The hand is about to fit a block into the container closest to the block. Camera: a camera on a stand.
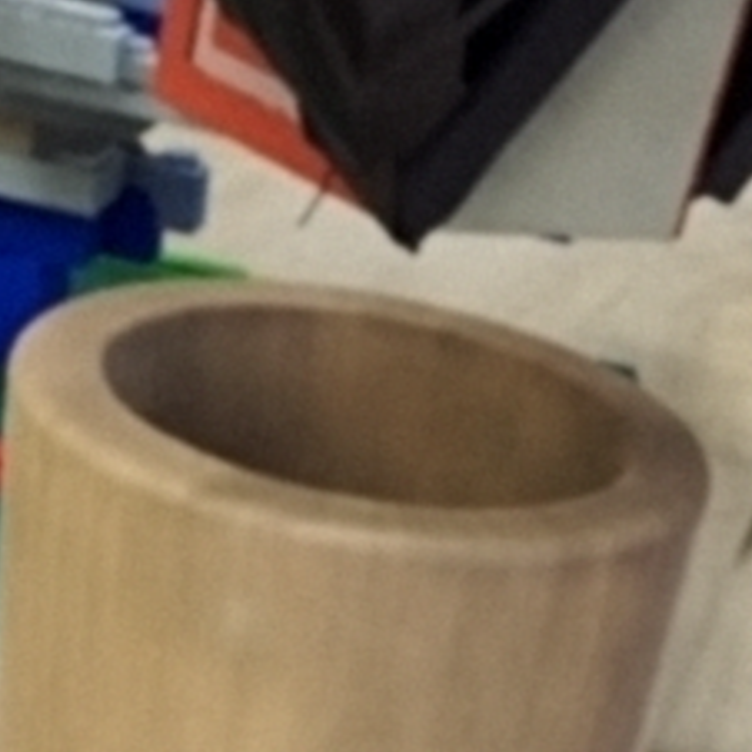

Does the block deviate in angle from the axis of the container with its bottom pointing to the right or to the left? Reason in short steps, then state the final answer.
Bottom at (421, 171)
10 mm back along its center line: (452, 39)
If it were straight, that would be at (442, 38)
The difference has a component of 9.6 px to the right
At about 13.58 px/mm, that's 9.6 / 13.58 = 0.7 mm
Its top leans asin(0.7 / 10) = 4° that way, so its bottom points to the left
=> left
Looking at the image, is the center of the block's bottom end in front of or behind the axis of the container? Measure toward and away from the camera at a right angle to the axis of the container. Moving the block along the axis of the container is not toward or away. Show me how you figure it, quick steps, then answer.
Bottom at (421, 171), container at (375, 392)
Gap along the axis ≈ 19.6 mm
Pushed straight in, it lands at (382, 410)
Its miss has a component of 15.8 px toward the viewer
Scale that way ≈ 4.2 px/mm
Offset = 15.8 / 4.2 = 3.8 mm
=> in front
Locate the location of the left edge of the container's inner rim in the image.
(104, 343)
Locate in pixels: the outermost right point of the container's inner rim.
(635, 440)
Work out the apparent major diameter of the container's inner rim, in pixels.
538
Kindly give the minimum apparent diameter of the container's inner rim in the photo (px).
185
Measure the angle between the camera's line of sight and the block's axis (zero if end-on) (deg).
78
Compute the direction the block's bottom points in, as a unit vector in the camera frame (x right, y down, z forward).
[-0.28, 0.86, 0.43]
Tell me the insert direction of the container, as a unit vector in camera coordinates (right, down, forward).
[-0.21, 0.86, 0.47]
